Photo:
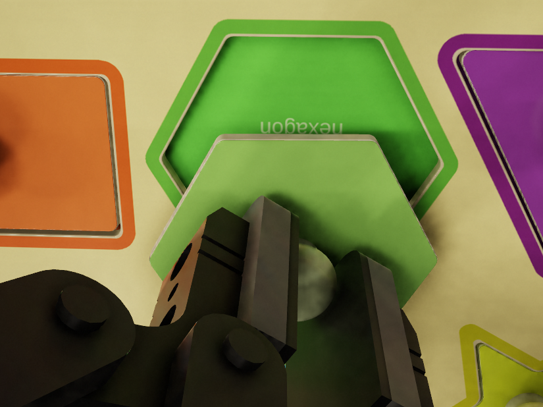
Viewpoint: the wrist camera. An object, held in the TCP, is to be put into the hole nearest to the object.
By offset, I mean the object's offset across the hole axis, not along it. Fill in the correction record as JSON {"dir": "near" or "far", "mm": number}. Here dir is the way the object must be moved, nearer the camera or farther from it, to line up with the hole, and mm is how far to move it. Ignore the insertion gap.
{"dir": "near", "mm": 12.9}

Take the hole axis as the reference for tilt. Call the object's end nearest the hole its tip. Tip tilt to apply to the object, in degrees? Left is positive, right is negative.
-4°
